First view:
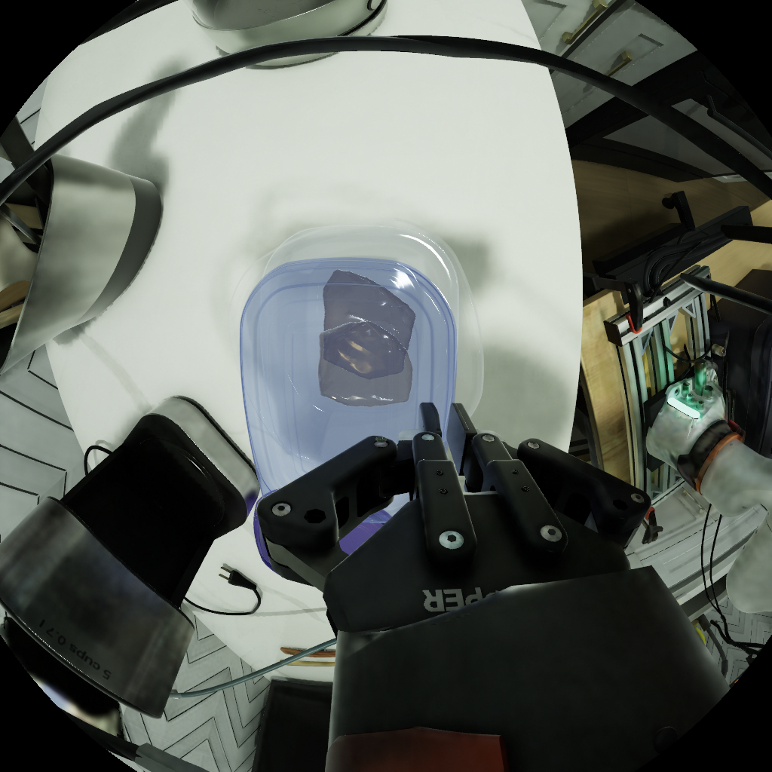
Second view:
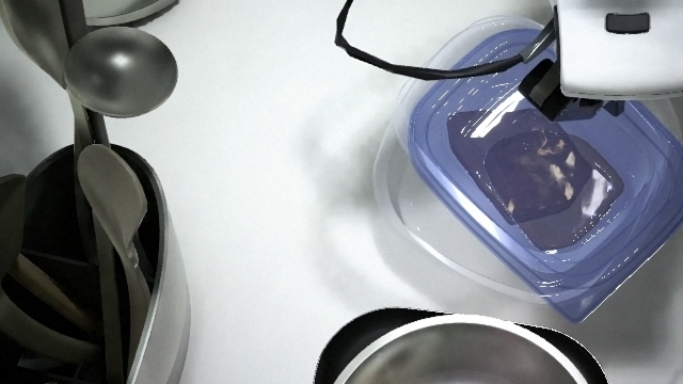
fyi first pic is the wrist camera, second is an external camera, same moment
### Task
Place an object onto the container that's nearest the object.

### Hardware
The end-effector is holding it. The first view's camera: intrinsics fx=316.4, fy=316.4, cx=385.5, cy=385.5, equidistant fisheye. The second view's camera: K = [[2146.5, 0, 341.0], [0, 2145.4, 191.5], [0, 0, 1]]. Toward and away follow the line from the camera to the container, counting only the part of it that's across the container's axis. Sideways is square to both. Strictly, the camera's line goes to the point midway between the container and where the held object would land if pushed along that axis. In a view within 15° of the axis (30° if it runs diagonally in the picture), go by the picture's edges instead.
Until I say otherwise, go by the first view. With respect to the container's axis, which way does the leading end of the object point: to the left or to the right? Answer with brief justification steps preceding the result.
Leading end at (341, 410)
10 mm back along its center line: (337, 418)
If it were straight, that would be at (338, 418)
The difference has a component of 1.4 px to the left
At about 1.9 px/mm, that's 1.4 / 1.9 = 0.7 mm
Its tail end leans asin(0.7 / 10) = 4° that way, so its leading end points to the right
Answer: right
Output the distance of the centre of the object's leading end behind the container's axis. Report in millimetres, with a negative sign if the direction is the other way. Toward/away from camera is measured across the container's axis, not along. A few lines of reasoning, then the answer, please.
The first view: leading end at (341, 410), container at (355, 362)
The second view: leading end at (549, 160), container at (528, 136)
Let g be the gap along the axis, d the offset away from the first view's camera, and s the offset to the right in the first view
s ≈ 1.4 mm
In the first view it looks 27.7 mm out along the axis: 0.31 g + 0.95 d - 0.01 s = 27.7
In the second view it looks -13.7 mm out along the axis: 0.37 g - 0.83 d + 0.41 s = -13.7
Solving: g = 15.5 mm, d = 24.1 mm
Answer: 24.1
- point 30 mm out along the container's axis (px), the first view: (348, 380)
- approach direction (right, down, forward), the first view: [0.01, -0.36, 0.93]
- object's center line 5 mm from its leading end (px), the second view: (548, 157)
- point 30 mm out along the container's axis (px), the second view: (528, 116)
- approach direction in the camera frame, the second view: [0.08, 0.35, 0.93]
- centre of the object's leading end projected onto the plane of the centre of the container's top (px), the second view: (548, 170)
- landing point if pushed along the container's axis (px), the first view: (344, 399)
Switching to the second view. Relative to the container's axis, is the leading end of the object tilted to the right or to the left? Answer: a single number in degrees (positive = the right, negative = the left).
4
